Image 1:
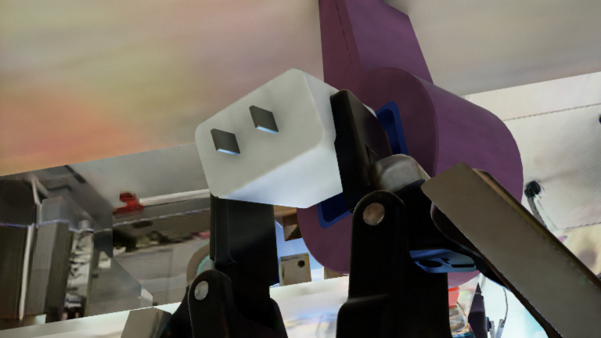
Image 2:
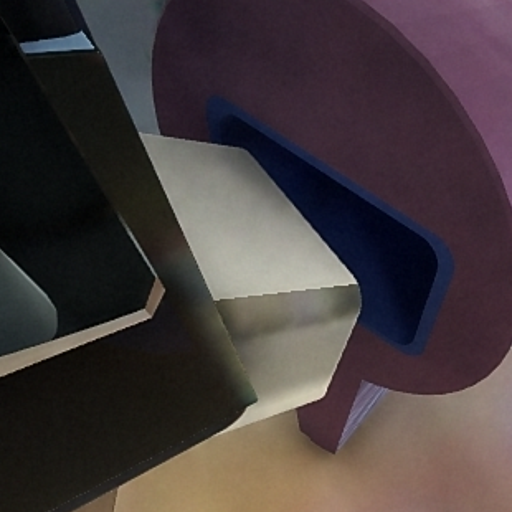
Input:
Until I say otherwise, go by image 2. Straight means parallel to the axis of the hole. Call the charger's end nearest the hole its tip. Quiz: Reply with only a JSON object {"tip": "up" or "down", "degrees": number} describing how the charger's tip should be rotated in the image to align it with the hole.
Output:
{"tip": "up", "degrees": 27}
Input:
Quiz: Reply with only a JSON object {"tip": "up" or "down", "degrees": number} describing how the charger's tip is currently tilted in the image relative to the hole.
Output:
{"tip": "down", "degrees": 27}
